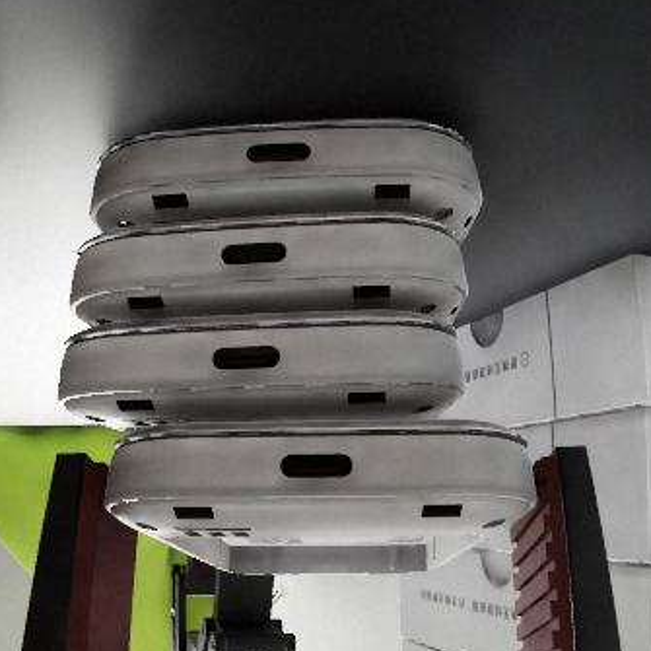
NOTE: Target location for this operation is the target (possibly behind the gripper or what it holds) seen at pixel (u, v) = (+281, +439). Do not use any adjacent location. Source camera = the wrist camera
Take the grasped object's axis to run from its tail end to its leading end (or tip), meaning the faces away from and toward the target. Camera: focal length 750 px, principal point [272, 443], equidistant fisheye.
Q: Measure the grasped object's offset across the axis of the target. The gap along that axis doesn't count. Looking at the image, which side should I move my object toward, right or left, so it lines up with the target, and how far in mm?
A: Left, 9 mm
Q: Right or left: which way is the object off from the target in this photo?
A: It's off to the right.
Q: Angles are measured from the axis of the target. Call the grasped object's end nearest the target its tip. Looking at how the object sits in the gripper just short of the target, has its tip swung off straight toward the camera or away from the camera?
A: Its tip has swung 10° away from the camera.
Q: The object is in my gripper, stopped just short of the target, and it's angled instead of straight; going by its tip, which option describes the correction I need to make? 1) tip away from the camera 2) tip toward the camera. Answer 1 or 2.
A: 2
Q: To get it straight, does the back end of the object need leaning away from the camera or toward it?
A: Away from the camera
